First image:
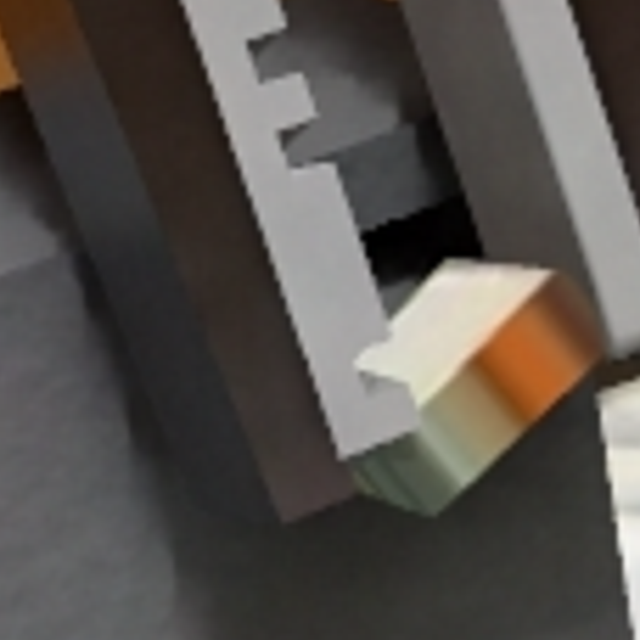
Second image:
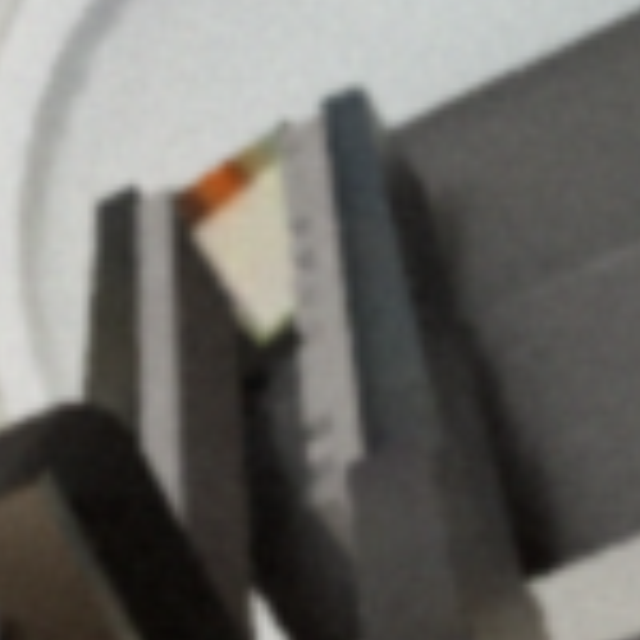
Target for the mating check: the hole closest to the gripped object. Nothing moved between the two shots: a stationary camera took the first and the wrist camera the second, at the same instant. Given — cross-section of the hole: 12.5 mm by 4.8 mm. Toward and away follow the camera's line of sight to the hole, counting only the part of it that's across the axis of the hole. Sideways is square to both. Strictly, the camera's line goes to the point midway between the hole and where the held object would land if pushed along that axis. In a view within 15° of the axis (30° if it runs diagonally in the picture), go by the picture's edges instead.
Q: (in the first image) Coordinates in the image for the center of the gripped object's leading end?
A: (387, 369)

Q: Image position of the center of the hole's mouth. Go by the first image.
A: (377, 272)

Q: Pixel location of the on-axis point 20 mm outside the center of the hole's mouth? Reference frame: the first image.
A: (596, 403)

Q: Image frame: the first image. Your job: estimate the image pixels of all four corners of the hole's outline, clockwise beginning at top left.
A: (258, 271), (477, 187), (492, 273), (276, 358)

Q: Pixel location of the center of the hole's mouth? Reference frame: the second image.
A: (304, 361)

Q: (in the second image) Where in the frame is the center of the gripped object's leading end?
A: (309, 296)

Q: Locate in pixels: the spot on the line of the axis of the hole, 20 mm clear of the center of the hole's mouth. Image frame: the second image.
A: (187, 156)

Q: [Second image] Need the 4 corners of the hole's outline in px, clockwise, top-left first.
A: (243, 379), (373, 320), (369, 342), (235, 402)

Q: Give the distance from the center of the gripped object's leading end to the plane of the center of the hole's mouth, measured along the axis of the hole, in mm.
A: 4.0

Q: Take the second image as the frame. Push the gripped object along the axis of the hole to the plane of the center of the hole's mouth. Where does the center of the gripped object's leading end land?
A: (332, 336)

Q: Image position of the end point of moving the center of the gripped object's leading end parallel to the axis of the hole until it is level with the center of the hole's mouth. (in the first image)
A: (348, 343)

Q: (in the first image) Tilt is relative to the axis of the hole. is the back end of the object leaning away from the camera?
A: no

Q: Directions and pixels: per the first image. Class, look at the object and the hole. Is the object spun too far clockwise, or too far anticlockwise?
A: anticlockwise

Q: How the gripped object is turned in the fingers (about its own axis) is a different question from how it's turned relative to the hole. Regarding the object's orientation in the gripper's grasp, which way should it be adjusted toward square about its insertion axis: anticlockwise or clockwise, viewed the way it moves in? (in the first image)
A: Clockwise

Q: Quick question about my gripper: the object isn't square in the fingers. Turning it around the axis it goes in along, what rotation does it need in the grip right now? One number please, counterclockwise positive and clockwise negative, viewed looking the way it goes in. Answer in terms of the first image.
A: -22.1°

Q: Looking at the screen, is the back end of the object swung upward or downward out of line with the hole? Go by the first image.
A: upward

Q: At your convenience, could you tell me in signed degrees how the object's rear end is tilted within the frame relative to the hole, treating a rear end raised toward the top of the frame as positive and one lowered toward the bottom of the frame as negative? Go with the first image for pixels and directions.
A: +7.6°
